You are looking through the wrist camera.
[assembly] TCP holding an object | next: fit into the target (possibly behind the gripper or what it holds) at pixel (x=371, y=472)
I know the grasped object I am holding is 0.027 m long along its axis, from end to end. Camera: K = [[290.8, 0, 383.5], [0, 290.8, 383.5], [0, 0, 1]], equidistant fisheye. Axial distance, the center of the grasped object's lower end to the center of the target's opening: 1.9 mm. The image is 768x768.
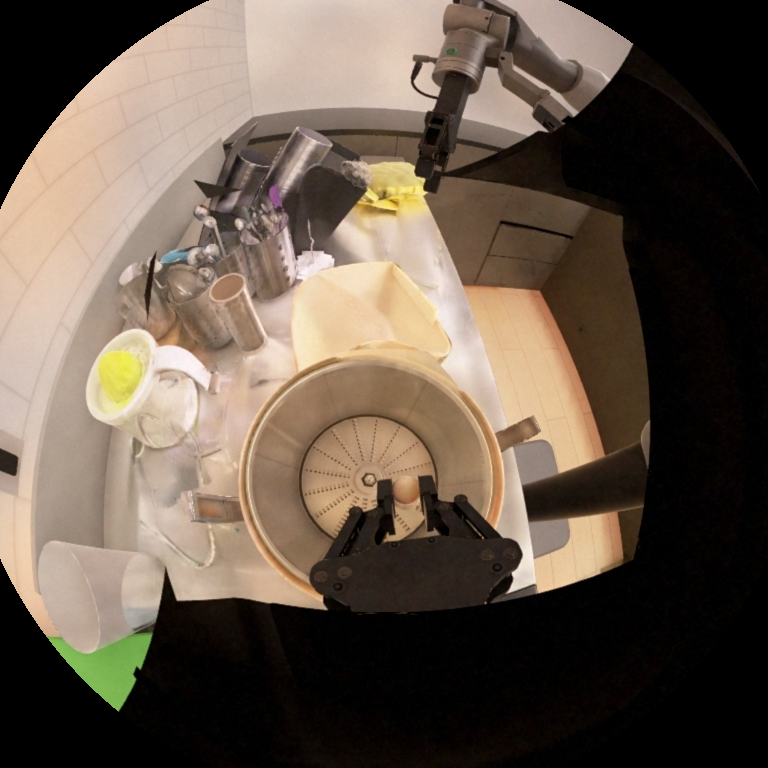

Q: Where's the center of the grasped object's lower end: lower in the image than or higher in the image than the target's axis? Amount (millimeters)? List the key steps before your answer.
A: Bottom at (404, 494), target at (371, 472)
Gap along the axis ≈ 1.9 mm
Pushed straight in, it lands at (404, 495)
Its miss has a component of 23.0 px toward the bottom of the picture
Scale that way ≈ 1.42 px/mm
Offset = 23.0 / 1.42 = 16.2 mm
Answer: Lower, 16.2 mm
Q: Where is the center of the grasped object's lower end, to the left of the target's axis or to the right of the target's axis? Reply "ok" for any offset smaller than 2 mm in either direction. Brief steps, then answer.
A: Bottom at (404, 494), target at (371, 472)
Gap along the axis ≈ 1.9 mm
Pushed straight in, it lands at (404, 495)
Its miss has a component of 33.1 px right
Scale that way ≈ 1.45 px/mm
Offset = 33.1 / 1.45 = 22.8 mm
Answer: Right
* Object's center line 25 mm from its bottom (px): (406, 490)
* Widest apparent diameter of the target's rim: 242 px
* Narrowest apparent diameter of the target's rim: 234 px
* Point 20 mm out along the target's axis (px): (372, 467)
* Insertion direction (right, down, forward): [-0.08, 0.44, 0.89]
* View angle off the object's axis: 7°
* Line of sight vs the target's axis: 9°
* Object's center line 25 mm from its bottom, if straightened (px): (410, 491)
